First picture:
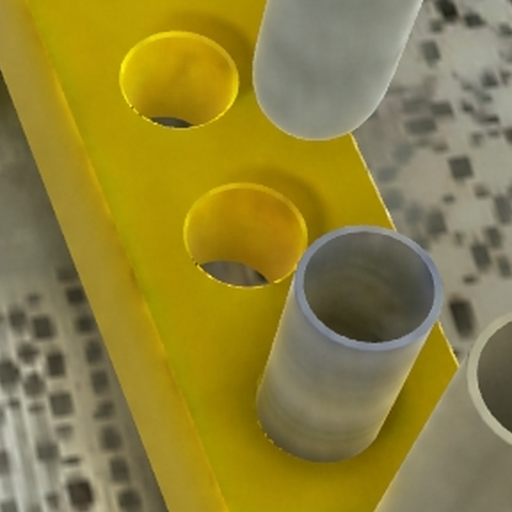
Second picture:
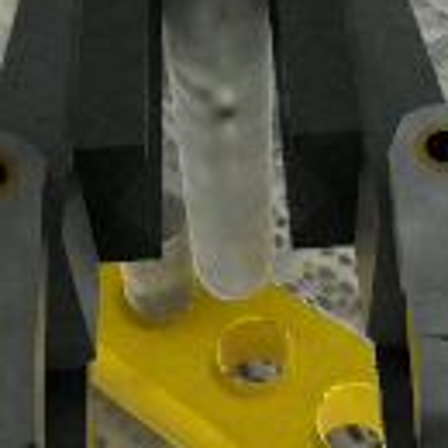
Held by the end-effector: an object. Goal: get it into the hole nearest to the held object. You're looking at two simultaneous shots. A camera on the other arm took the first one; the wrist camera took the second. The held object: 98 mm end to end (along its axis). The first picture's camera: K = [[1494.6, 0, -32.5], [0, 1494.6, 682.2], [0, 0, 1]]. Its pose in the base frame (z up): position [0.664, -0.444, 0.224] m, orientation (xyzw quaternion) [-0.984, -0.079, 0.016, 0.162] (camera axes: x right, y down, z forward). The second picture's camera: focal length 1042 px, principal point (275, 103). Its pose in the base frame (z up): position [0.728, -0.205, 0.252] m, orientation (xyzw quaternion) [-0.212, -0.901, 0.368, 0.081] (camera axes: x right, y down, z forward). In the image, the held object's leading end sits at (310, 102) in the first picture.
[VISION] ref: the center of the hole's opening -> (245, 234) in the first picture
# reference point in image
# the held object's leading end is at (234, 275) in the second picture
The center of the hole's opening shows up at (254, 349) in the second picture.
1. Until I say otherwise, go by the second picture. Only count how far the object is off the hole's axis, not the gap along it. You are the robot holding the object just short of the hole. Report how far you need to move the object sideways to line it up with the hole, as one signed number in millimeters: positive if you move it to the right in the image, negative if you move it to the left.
+3.3 mm
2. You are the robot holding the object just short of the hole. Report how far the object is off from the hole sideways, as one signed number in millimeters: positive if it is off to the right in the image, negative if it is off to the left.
-3.3 mm
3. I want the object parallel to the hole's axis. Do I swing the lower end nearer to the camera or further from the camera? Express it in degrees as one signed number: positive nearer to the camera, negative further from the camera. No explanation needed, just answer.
1
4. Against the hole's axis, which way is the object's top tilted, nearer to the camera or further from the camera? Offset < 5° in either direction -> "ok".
ok
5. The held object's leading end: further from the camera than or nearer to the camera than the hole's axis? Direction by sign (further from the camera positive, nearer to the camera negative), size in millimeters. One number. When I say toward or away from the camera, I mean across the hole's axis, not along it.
0.0
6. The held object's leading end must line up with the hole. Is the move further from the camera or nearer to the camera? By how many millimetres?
0.0 mm
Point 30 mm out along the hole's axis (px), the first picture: (289, 80)
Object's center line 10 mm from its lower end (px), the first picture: (330, 40)
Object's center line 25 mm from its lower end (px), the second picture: (229, 198)
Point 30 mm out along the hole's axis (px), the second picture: (250, 269)
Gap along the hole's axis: 28.2 mm
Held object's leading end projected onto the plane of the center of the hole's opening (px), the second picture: (239, 350)
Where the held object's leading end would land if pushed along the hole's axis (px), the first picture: (266, 245)
